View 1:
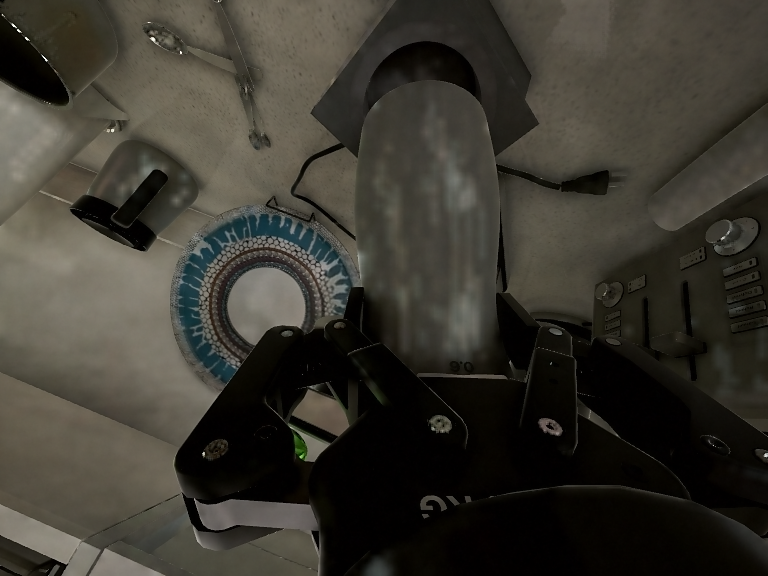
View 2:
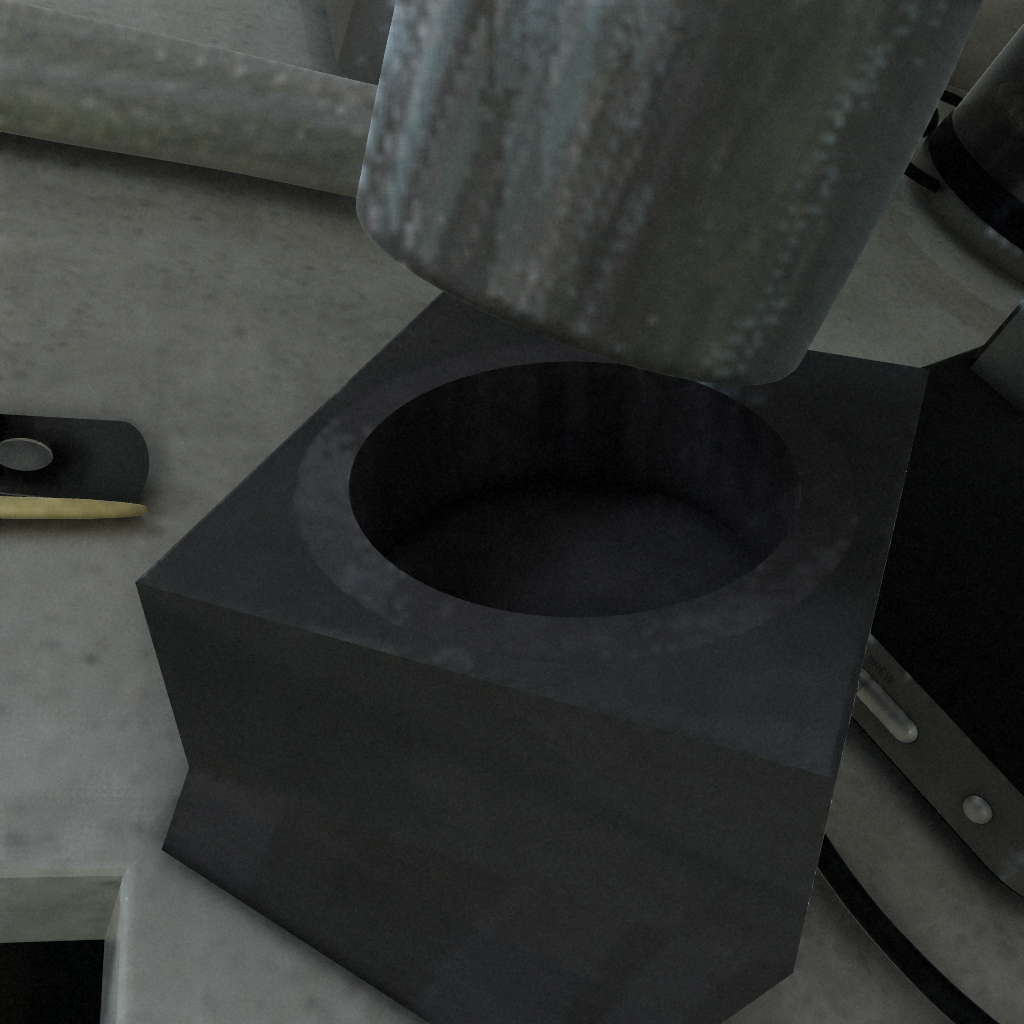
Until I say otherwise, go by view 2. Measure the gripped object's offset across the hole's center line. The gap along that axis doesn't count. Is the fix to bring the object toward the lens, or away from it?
Toward the lens, 1 mm.
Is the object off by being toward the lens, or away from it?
Away from the lens, 1 mm.
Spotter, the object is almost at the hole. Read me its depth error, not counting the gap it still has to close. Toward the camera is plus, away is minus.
-1 mm
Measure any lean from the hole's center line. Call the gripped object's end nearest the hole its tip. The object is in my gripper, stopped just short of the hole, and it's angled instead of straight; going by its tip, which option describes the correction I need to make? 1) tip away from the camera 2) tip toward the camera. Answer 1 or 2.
1
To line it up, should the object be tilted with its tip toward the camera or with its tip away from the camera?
Tilt it 12° with its tip away from the camera.
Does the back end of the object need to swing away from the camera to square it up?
No
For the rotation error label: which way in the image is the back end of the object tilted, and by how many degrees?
Right, 20°
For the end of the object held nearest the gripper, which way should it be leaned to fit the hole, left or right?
left
